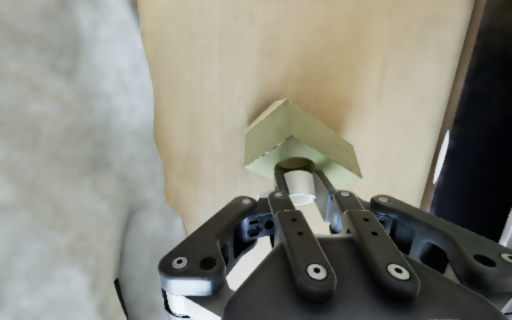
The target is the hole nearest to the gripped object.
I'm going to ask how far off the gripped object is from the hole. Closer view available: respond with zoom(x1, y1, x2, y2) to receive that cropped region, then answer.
zoom(250, 130, 350, 230)
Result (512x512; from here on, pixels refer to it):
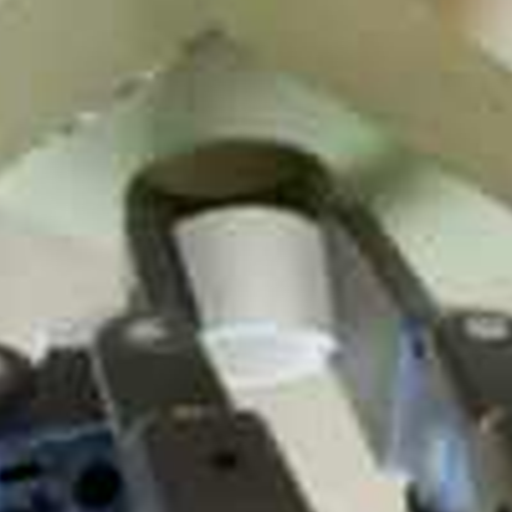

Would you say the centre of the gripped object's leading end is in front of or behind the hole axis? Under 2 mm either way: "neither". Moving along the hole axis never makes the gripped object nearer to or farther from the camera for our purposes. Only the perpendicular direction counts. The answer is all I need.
behind

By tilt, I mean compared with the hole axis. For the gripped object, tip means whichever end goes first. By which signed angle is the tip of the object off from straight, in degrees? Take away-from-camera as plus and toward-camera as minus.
-6°

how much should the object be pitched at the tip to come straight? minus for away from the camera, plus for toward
-6°

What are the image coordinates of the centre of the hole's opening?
x=228, y=198

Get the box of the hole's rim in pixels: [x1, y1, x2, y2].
[121, 138, 336, 250]

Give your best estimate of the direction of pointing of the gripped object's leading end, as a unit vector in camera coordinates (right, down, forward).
[-0.02, -0.88, 0.48]

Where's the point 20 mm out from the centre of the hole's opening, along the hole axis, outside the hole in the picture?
x=240, y=320

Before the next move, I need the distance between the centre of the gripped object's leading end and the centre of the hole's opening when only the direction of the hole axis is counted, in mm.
3.2

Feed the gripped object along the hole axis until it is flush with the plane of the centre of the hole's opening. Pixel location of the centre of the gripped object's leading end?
x=231, y=222

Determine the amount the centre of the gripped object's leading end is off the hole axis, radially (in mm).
7.3
